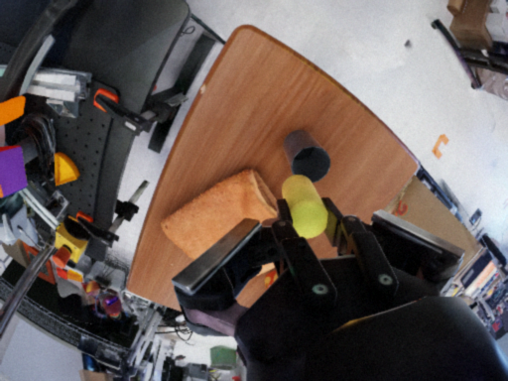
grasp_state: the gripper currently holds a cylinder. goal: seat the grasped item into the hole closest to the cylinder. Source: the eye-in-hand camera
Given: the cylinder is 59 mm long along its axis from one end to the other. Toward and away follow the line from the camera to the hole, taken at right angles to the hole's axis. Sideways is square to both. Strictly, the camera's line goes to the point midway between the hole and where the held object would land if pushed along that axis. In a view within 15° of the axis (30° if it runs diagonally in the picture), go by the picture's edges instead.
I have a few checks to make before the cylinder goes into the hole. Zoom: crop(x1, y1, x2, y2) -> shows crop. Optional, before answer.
crop(200, 100, 370, 270)
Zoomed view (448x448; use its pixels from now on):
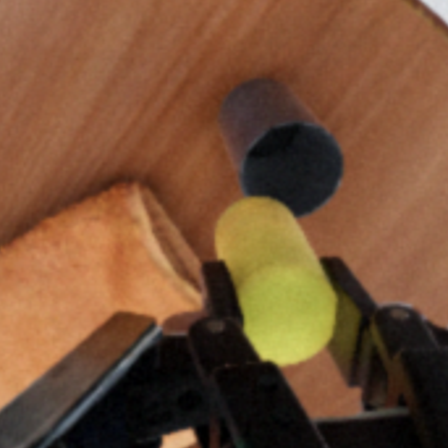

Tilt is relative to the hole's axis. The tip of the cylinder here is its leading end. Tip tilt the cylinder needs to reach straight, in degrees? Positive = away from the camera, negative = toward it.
-11°

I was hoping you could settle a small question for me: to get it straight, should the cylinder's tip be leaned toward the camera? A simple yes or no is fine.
Yes

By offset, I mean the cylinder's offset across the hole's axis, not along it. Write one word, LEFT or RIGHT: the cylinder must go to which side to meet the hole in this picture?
RIGHT

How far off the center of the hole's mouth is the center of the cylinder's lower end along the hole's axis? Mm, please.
34.4 mm

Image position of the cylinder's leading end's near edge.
[238, 200]

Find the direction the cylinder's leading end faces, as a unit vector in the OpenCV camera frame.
[0.05, -0.37, 0.93]

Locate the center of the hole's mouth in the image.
[292, 172]

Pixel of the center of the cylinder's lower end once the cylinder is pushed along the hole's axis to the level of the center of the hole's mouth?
[239, 191]

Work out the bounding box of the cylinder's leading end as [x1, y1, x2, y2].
[214, 195, 297, 274]

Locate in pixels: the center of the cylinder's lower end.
[256, 236]

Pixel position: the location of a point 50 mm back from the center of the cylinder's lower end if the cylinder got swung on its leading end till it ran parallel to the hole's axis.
[289, 328]
